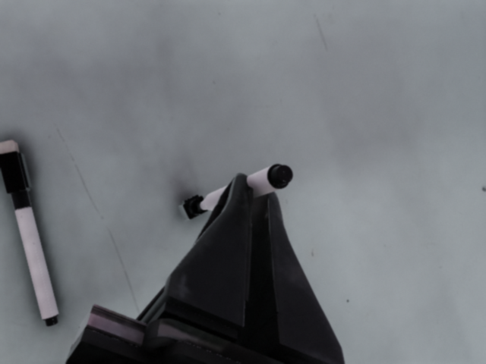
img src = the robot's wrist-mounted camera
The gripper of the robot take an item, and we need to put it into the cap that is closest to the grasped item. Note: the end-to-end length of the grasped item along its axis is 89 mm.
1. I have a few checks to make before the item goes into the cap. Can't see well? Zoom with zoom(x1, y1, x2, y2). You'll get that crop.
zoom(150, 150, 250, 250)
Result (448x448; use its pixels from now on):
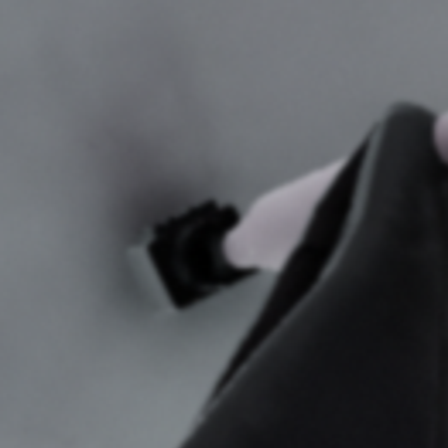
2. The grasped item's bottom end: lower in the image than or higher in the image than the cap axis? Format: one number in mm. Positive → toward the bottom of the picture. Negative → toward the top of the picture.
1.6
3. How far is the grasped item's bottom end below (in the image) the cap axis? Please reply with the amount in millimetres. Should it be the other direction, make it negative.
1.6
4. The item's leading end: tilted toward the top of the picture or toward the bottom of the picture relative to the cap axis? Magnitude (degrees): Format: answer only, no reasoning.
4.5 degrees down
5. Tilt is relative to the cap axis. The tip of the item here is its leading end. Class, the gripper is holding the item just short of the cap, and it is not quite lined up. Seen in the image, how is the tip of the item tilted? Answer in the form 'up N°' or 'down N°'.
down 4.5°
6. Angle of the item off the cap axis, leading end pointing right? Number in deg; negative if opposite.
-9.5
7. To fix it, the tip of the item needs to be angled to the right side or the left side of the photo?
It needs to be angled to the right side.
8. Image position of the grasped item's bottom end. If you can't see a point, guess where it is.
(228, 253)
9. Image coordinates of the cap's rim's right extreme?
(245, 253)
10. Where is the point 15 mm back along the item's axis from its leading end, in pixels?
(272, 235)
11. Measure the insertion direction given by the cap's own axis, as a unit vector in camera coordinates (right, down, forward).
[-0.27, 0.11, 0.96]
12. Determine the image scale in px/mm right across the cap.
7.5
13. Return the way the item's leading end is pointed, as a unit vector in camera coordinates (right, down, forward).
[-0.42, 0.18, 0.89]
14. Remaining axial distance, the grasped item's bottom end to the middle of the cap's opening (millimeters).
Unclear from nearly end-on: roughly 8 to 35 mm. A look from the side would settle it.
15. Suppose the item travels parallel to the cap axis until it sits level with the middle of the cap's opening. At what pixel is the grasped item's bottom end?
(193, 264)
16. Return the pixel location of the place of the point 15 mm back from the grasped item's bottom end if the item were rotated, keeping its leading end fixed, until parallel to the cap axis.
(251, 245)
